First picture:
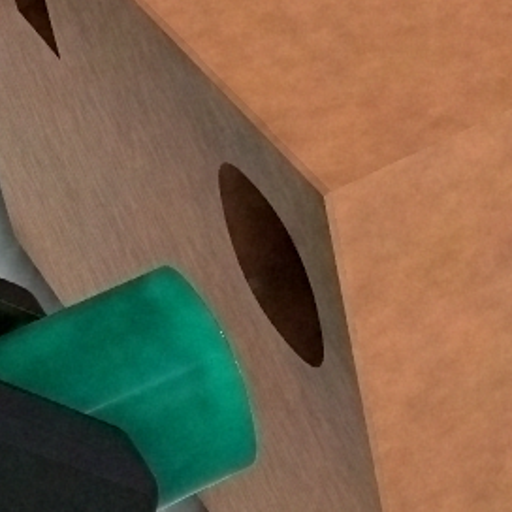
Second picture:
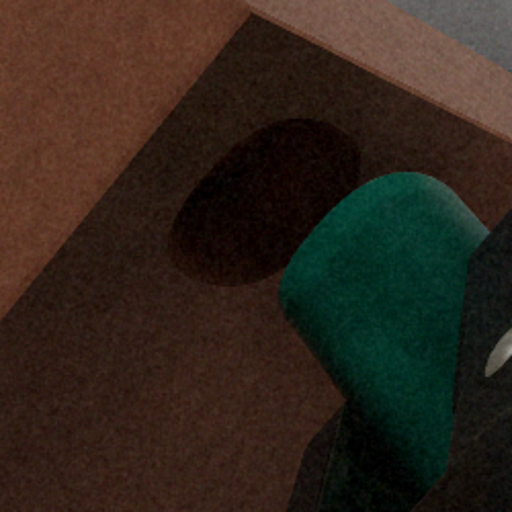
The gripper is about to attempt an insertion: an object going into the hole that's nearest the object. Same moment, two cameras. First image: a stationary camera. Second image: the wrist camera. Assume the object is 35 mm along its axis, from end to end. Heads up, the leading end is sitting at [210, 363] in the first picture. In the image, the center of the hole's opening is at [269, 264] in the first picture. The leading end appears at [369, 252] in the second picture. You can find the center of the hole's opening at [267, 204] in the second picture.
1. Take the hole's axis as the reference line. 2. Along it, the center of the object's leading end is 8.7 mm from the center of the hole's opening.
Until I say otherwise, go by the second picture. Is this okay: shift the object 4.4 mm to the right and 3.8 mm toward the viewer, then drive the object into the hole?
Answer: Not yet. That move goes the wrong way. Shift the object 4.4 mm to the left and 3.8 mm toward the viewer. Then push it straight in.
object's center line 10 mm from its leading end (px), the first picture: [110, 408]
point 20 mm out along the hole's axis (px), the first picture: [73, 356]
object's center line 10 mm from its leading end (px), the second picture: [430, 326]
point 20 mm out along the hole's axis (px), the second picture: [386, 354]
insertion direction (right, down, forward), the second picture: [-0.58, -0.54, 0.61]
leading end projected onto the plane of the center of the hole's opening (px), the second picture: [320, 192]
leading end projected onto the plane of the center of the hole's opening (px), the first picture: [293, 323]
